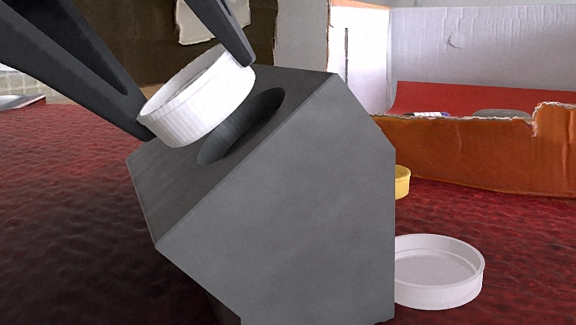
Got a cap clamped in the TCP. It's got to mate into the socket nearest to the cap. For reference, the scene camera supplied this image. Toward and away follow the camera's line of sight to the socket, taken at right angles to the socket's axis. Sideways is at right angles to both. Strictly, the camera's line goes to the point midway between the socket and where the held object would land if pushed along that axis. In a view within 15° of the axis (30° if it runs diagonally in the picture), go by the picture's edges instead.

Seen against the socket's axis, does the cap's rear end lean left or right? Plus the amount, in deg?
0°
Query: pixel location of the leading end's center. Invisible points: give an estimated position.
[215, 111]
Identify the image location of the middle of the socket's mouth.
[241, 124]
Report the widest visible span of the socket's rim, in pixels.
113 px
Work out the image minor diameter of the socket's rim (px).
32 px
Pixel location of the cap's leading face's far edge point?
[207, 102]
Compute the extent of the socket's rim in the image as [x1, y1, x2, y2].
[197, 87, 285, 165]
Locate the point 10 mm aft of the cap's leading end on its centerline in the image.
[192, 87]
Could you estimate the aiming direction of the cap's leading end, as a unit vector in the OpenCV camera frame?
[0.55, 0.72, 0.42]
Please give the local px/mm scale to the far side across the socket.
0.9
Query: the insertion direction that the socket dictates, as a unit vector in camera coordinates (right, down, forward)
[0.54, 0.72, 0.42]
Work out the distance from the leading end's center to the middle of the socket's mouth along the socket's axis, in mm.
8.2 mm
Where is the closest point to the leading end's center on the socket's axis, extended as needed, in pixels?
[223, 105]
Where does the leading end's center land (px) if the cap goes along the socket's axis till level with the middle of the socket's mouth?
[233, 129]
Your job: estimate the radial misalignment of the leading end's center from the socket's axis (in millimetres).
3.1 mm
